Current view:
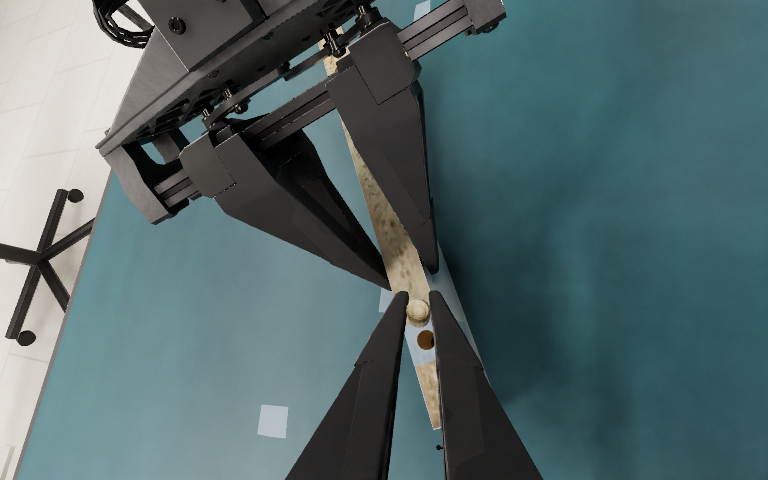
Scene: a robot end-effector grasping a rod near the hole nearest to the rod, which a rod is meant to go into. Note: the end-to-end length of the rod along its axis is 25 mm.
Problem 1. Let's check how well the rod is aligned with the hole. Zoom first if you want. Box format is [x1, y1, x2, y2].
[350, 250, 470, 370]
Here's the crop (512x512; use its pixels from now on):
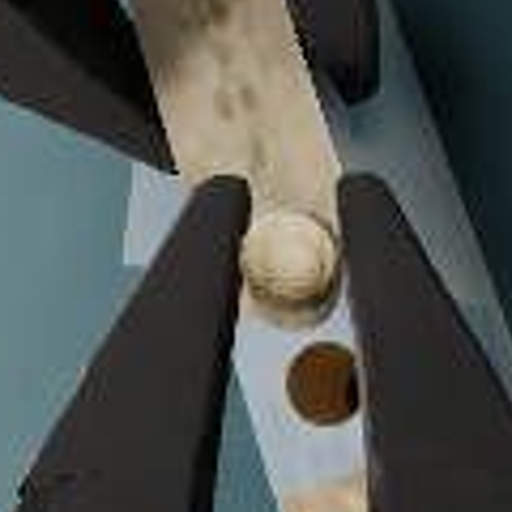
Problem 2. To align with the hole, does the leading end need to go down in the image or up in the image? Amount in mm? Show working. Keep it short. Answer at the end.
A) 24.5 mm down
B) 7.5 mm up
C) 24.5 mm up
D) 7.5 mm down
Leading end at [294, 288], hole at [326, 383]
Gap along the axis ≈ 15.0 mm
Pushed straight in, it lands at [348, 307]
Its miss has a component of 79.5 px up in the image
Scale that way ≈ 10.67 px/mm
Offset = 79.5 / 10.67 = 7.5 mm
Answer: D
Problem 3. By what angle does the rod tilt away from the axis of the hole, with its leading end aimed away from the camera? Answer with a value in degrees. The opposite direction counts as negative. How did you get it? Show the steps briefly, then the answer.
Leading end at [294, 288]
20 mm back along its center line: [292, 263]
If it were straight, that would be at [207, 257]
The difference has a component of 77.6 px towards the camera
At about 11.88 px/mm, that's 77.6 / 11.88 = 6.5 mm
Its back end leans asin(6.5 / 20) = 19° that way, so its leading end points away from the camera
Answer: 19
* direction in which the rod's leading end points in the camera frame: [0.09, 0.27, 0.96]
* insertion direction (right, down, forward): [0.41, 0.28, 0.86]
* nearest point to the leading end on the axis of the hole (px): [270, 370]
